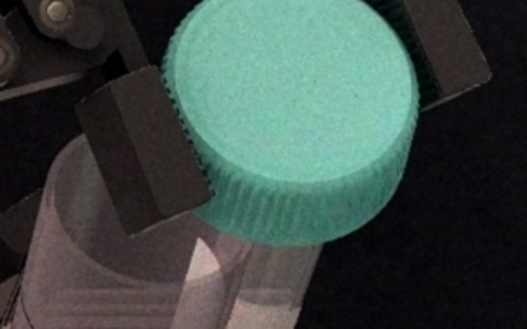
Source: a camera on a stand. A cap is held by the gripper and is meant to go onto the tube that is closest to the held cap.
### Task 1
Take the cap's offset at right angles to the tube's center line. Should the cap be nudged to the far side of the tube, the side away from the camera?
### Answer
No

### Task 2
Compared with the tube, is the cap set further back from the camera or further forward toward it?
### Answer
Further back

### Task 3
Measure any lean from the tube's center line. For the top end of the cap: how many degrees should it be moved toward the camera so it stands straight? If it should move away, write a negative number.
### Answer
-9°

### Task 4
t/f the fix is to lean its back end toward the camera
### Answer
false

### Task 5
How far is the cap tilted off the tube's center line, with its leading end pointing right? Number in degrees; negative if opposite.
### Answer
1

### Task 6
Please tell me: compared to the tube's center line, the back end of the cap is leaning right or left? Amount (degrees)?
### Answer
1 degree left

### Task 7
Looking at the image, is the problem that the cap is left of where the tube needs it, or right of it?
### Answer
It's right of it.

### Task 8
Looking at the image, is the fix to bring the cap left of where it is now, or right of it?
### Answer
The fix is to bring it left.
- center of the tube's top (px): [152, 203]
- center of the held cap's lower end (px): [277, 133]
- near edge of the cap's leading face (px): [247, 242]
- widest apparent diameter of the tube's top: 218 px
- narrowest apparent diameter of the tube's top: 167 px
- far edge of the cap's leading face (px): [307, 28]
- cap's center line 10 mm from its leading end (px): [289, 94]
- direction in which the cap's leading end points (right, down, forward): [-0.20, 0.52, 0.83]
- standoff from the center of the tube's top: 6.0 mm
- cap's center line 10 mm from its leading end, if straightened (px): [292, 85]
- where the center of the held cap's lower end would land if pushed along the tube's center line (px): [269, 162]
